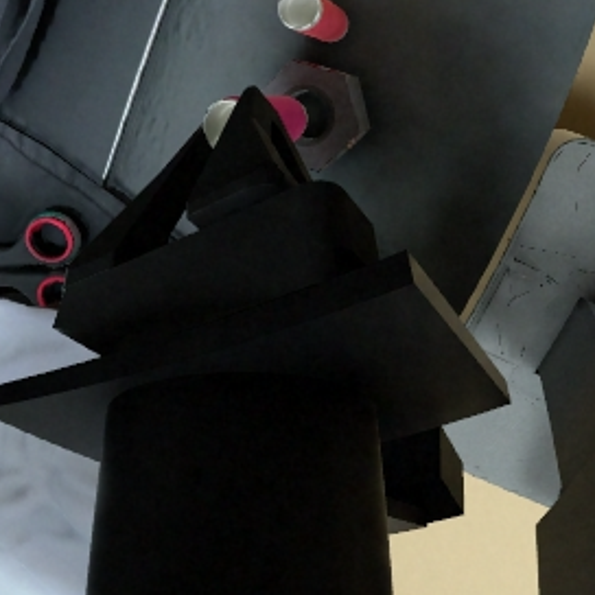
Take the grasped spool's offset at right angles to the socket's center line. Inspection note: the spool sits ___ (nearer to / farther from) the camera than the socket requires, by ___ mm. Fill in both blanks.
Farther from, 2.0 mm

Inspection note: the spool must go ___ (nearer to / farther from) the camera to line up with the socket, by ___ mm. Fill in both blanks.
Nearer to, 2.0 mm

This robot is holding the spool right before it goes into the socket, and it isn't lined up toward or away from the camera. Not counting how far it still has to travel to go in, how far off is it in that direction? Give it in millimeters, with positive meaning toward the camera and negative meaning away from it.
-2.0 mm
